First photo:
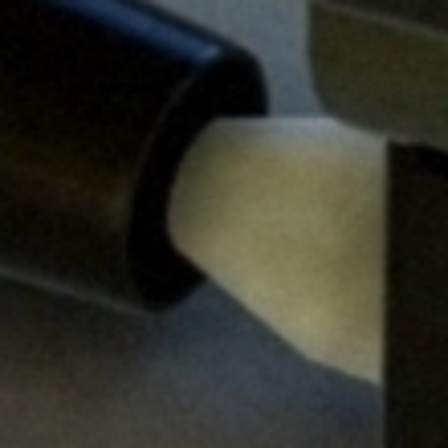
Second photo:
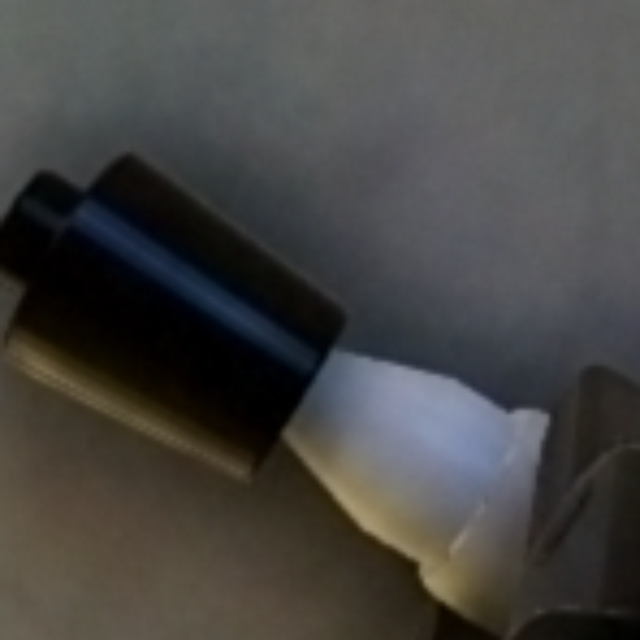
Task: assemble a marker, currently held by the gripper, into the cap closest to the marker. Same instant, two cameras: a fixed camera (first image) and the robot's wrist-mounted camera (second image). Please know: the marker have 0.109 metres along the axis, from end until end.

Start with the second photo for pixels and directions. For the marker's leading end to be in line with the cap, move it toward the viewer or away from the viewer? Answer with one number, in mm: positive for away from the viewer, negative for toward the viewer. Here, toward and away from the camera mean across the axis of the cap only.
-0.2
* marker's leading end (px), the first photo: [204, 184]
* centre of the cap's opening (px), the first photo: [195, 180]
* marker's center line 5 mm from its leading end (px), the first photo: [279, 212]
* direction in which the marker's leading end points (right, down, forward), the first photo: [-0.86, -0.31, 0.41]
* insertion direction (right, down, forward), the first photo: [-0.86, -0.31, 0.41]
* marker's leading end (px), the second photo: [305, 390]
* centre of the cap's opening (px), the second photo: [298, 396]
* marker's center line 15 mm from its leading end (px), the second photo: [458, 484]
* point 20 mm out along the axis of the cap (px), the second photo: [500, 521]
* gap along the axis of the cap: 0.3 mm
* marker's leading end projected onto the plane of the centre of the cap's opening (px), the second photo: [302, 389]
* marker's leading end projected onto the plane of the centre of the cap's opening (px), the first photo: [200, 182]
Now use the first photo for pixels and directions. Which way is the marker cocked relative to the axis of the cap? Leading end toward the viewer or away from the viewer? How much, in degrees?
0.0°
